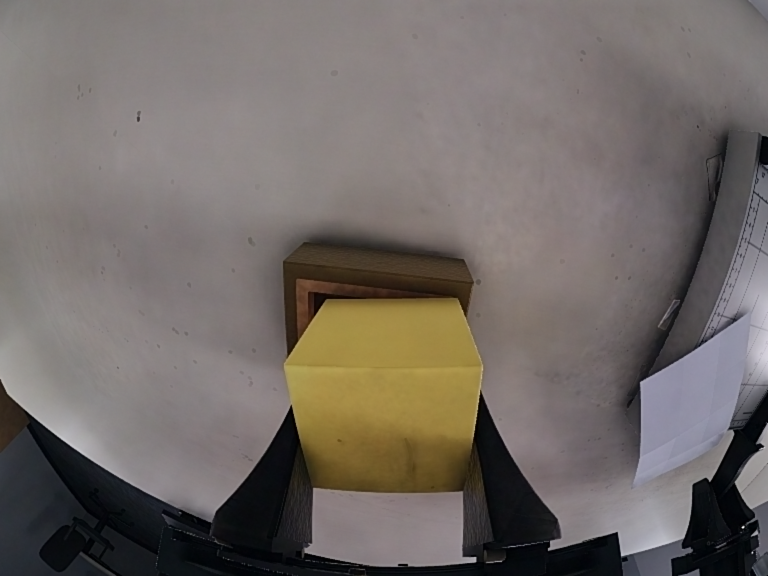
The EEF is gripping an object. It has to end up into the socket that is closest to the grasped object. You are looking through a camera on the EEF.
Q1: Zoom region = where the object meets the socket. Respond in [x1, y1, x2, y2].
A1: [210, 230, 520, 540]
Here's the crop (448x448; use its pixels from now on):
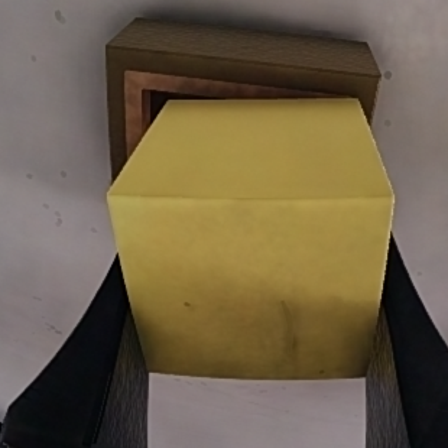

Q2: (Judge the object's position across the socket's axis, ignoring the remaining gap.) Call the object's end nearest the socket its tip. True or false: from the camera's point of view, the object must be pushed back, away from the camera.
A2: True

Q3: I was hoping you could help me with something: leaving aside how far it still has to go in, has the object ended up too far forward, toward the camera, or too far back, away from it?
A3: forward

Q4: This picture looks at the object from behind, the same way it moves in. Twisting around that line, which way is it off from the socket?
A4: Counterclockwise.

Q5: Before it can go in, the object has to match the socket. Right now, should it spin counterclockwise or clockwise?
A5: clockwise

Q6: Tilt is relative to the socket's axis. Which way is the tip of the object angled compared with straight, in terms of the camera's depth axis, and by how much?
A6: Away from the camera, 5°

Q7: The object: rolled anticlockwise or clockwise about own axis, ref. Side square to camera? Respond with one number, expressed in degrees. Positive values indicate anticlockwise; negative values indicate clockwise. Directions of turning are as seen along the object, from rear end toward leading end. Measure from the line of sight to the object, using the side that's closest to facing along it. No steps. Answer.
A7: +6

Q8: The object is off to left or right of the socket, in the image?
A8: Right

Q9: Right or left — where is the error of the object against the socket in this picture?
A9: Right
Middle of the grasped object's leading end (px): (264, 182)
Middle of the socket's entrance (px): (229, 179)
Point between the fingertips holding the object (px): (259, 228)
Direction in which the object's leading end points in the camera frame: [0.07, -0.31, 0.95]
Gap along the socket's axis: 3.2 mm
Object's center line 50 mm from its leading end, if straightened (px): (252, 293)
